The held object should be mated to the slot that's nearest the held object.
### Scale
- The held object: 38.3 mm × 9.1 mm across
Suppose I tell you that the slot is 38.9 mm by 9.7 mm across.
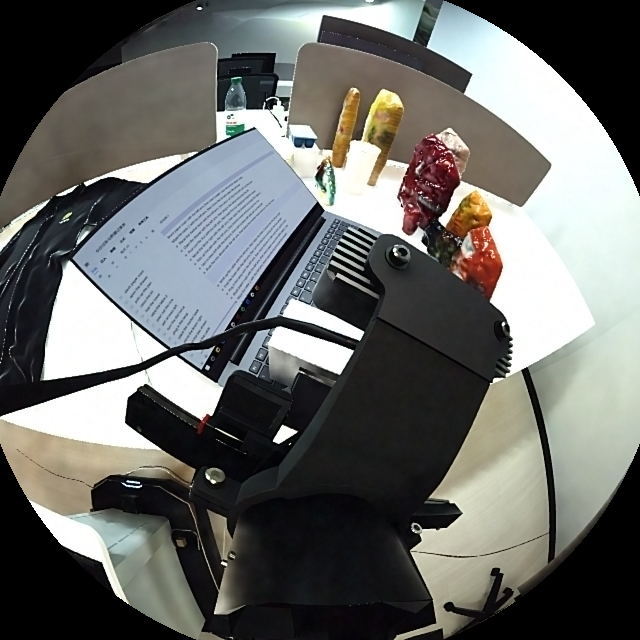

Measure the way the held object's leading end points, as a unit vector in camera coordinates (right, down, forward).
[0.31, -0.73, 0.61]
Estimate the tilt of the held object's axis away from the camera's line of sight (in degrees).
67
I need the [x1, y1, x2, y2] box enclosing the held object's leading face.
[295, 370, 344, 395]
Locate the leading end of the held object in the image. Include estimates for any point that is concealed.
[319, 383]
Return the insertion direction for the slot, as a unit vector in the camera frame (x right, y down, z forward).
[0.34, -0.79, 0.51]
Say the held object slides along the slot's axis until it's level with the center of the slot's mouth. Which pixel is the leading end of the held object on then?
[322, 376]
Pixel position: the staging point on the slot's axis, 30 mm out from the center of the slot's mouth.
[308, 413]
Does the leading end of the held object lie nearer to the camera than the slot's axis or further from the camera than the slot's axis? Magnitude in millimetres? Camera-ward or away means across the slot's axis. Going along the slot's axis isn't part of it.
Unclear from this view: probably between 6.0 mm nearer and 5.0 mm further. A closer look or another angle would help.
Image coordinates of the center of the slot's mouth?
[322, 377]
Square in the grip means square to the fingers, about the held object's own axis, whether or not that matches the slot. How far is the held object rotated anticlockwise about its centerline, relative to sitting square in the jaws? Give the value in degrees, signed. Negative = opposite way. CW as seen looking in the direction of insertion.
-1
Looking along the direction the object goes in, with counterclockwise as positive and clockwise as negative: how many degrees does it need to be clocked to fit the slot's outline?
9°
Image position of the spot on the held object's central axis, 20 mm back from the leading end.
[311, 407]
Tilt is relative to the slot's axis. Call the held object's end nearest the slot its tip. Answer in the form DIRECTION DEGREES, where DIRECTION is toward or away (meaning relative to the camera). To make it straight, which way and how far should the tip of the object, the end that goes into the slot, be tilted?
toward 7
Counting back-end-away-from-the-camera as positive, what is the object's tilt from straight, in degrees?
-7 degrees
